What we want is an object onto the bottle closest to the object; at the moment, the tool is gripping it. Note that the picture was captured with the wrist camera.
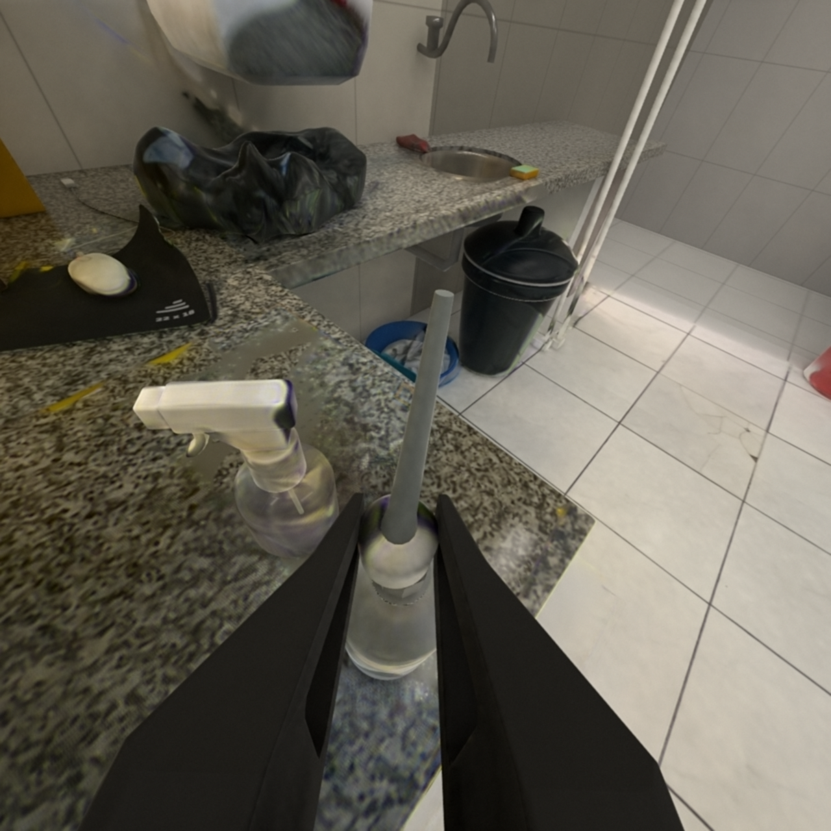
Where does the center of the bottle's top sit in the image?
(404, 558)
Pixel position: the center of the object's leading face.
(396, 549)
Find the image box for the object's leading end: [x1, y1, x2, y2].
[360, 514, 432, 588]
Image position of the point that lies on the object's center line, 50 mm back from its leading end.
(403, 487)
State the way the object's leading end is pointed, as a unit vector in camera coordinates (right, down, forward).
[-0.08, 0.59, 0.80]
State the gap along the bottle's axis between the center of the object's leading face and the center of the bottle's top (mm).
9.7 mm
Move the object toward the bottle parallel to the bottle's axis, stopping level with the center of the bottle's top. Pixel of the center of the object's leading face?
(395, 558)
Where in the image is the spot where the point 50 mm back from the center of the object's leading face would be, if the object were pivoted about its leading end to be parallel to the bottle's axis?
(409, 474)
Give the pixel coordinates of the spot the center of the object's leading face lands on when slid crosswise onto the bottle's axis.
(406, 549)
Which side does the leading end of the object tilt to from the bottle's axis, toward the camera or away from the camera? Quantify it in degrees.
away, 4°
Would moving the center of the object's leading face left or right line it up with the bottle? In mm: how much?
right, 3.4 mm
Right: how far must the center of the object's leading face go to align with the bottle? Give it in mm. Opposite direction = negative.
3.4
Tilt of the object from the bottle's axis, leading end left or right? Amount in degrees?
right, 1°
